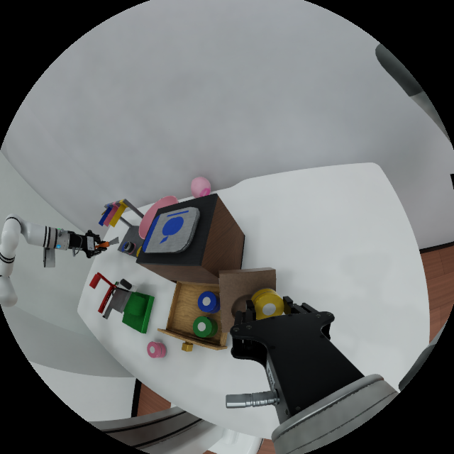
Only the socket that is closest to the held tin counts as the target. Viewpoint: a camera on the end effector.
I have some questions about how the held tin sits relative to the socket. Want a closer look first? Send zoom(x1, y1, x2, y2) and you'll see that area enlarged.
zoom(190, 240, 290, 340)
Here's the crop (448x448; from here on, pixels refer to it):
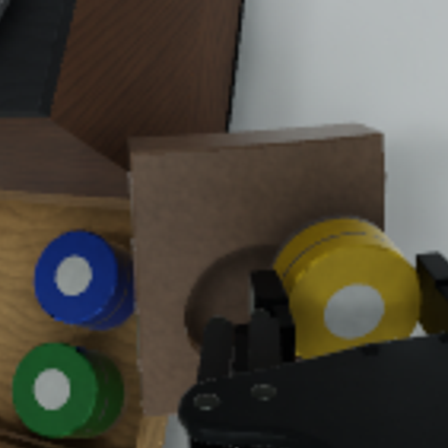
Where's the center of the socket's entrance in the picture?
[258, 313]
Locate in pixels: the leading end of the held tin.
[333, 273]
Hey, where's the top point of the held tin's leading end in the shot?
[336, 214]
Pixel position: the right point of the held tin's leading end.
[394, 269]
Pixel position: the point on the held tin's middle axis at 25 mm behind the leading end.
[352, 308]
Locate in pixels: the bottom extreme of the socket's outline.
[256, 376]
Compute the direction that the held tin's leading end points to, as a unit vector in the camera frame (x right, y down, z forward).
[0.01, 0.05, 1.00]
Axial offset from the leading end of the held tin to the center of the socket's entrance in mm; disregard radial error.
4 mm
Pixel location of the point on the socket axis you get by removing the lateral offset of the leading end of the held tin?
[261, 318]
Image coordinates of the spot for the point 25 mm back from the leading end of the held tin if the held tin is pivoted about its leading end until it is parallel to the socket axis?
[361, 303]
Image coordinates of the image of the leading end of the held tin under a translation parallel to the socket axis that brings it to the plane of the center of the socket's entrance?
[329, 269]
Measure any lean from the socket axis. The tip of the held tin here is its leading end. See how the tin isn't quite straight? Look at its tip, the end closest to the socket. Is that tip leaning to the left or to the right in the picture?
Right
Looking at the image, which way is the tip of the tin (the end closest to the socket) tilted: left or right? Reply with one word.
right
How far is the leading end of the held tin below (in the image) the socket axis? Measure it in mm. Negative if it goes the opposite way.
-12
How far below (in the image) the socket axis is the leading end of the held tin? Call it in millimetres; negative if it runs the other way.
-12
